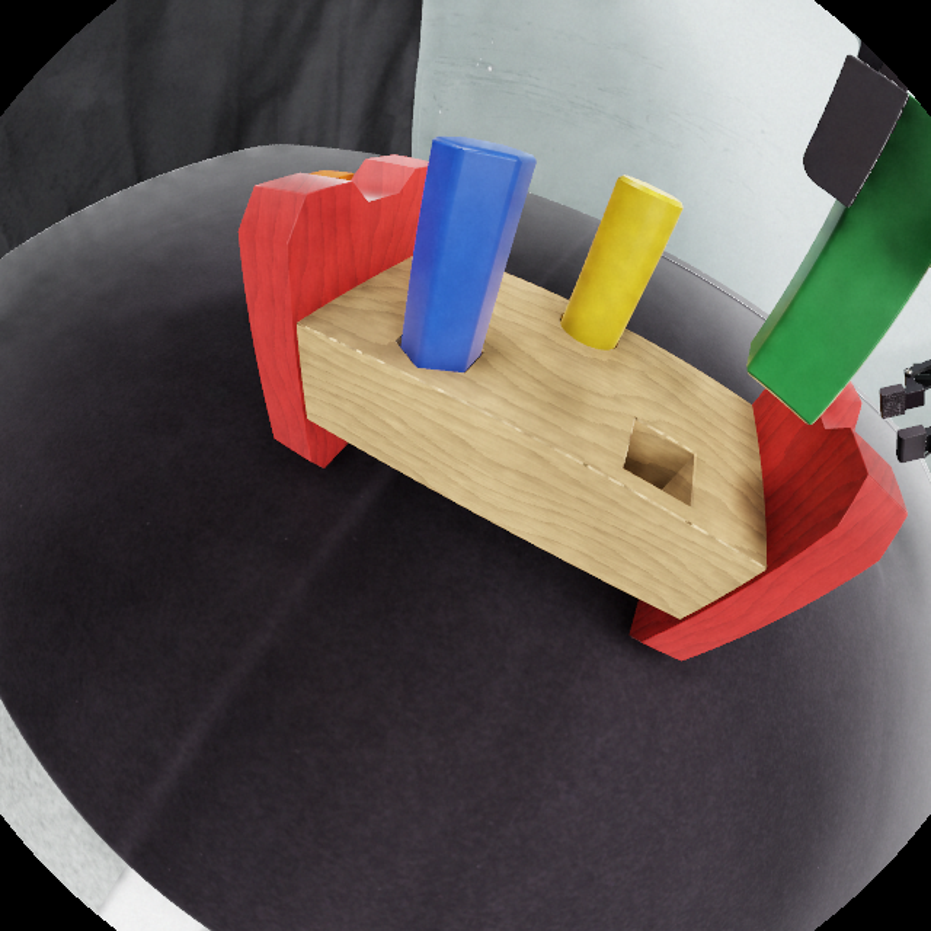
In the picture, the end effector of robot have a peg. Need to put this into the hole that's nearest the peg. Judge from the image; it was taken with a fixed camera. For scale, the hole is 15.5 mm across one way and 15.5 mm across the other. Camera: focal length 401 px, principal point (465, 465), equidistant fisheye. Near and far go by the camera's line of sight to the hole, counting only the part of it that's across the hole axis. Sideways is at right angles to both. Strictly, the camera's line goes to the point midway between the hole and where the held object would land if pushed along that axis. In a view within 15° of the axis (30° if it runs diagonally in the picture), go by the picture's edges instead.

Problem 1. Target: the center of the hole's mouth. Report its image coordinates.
(663, 459)
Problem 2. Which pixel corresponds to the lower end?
(778, 383)
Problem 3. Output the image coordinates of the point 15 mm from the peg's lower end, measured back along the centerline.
(826, 318)
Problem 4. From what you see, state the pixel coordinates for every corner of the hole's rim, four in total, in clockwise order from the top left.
(635, 418), (695, 453), (691, 506), (623, 467)
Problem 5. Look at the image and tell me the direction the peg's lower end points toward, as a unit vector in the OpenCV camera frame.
[-0.19, 0.60, 0.78]
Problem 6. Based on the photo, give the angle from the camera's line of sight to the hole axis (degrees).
54
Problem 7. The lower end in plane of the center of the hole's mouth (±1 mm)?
No
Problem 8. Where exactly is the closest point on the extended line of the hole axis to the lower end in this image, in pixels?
(738, 364)
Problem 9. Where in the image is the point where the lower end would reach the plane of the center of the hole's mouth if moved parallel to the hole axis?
(702, 470)
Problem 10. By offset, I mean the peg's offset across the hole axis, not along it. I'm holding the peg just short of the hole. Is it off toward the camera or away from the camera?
It's off away from the camera.
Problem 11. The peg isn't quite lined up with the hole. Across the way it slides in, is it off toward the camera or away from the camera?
away
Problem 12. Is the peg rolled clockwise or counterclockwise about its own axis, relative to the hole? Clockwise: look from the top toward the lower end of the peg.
Clockwise
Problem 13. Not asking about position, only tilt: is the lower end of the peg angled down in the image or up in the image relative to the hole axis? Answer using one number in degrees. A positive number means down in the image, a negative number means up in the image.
1
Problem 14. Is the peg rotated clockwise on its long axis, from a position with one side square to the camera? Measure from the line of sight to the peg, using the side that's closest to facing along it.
No
